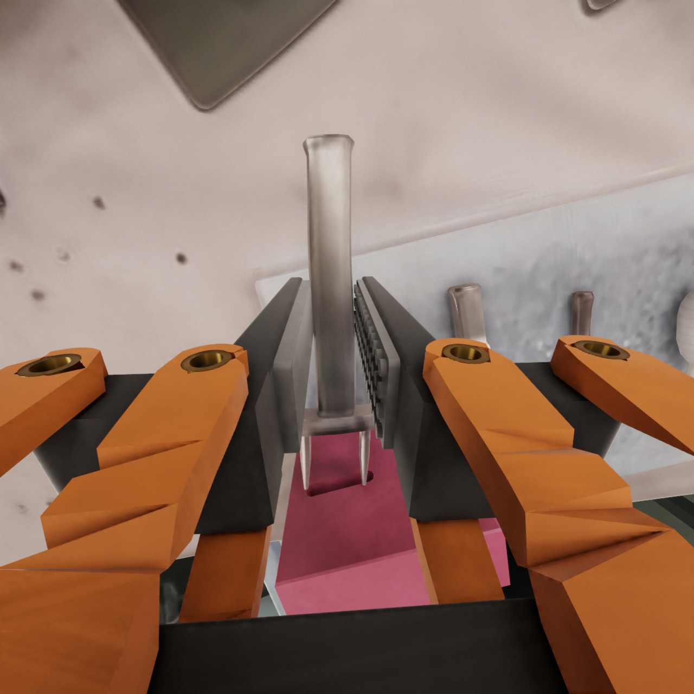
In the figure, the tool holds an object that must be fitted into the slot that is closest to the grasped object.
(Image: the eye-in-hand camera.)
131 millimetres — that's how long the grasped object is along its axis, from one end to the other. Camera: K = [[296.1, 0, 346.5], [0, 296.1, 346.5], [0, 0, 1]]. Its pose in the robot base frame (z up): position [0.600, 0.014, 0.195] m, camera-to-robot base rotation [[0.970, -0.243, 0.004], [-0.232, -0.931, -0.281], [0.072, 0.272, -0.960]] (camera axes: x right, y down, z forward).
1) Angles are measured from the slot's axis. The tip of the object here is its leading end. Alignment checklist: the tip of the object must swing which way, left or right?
right
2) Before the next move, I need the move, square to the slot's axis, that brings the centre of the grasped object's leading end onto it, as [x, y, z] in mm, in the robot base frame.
[1.5, 0.0, -4.8]
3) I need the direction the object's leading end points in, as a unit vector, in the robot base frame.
[-0.22, -0.97, 0.08]
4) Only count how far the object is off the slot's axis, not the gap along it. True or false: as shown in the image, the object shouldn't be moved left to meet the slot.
True
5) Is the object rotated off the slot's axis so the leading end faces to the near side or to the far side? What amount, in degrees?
near side, 3°
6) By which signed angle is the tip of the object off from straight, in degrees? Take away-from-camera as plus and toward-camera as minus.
-3°
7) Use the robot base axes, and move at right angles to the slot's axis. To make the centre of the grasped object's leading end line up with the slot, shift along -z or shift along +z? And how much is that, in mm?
-z, 4.8 mm
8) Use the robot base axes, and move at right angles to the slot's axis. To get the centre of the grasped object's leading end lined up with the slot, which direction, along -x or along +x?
+x
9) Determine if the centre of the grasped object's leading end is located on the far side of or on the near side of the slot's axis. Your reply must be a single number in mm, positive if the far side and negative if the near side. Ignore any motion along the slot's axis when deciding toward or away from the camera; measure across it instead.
-4.5
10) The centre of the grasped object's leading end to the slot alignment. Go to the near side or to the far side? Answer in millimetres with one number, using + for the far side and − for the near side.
4.5
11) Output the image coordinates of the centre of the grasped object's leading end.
(335, 486)
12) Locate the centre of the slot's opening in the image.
(339, 483)
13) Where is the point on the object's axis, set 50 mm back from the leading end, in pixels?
(331, 372)
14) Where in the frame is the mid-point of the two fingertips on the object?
(333, 308)
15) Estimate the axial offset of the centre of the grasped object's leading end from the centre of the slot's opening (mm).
3.0 mm
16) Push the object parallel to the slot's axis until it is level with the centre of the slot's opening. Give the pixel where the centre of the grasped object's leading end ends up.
(337, 492)
